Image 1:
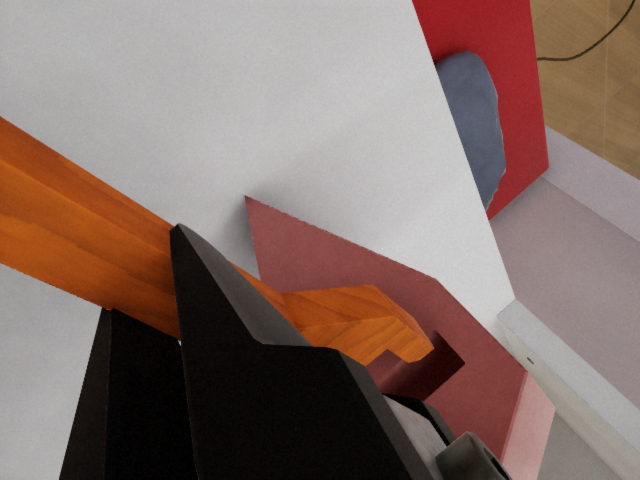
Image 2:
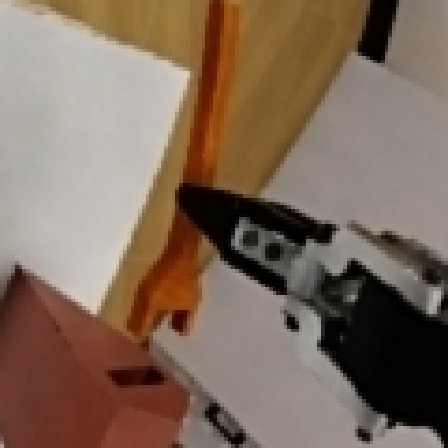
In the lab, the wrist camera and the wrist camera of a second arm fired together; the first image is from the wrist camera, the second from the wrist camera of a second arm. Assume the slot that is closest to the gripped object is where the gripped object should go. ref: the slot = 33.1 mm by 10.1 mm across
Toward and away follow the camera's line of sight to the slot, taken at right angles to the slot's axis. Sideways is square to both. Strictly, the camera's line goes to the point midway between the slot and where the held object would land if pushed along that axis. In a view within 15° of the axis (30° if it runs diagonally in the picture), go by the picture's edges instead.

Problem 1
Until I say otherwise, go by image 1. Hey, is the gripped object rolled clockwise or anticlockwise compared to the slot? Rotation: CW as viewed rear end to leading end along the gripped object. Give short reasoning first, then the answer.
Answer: Across its leading end, its midline runs from (302, 430) to (424, 332)
Matched to the slot, that would run from (304, 435) to (420, 327)
So it's rolled about 5° clockwise
Answer: Clockwise
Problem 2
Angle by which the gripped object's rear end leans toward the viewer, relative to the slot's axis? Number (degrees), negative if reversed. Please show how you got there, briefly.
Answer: If it were straight, the gripped object would be seen about 26° from end-on
It's seen about 35° from end-on
Its rear end leans 35 - 26 = 9° away from the viewer, so its leading end points toward the viewer
Answer: -9
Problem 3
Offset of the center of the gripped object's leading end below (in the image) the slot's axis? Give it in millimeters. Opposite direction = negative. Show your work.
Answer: Leading end at (361, 382), slot at (394, 396)
Gap along the axis ≈ 17.9 mm
Pushed straight in, it lands at (394, 396)
Its miss has a component of 0.4 px toward the bottom of the picture
Scale that way ≈ 4.68 px/mm
Offset = 0.4 / 4.68 = 0.1 mm
Answer: 0.1
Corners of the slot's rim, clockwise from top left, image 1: (328, 426), (435, 329), (466, 363), (352, 465)
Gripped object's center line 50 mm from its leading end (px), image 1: (153, 272)
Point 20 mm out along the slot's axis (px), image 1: (356, 379)
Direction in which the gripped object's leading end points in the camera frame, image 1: [0.57, 0.47, 0.68]
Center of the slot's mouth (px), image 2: (136, 376)
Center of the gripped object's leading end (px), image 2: (158, 333)
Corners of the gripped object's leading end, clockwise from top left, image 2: (124, 329), (175, 327), (189, 336), (138, 338)
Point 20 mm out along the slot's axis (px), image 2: (160, 327)
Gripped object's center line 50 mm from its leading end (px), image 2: (195, 191)
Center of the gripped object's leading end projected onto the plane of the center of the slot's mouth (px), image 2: (136, 376)
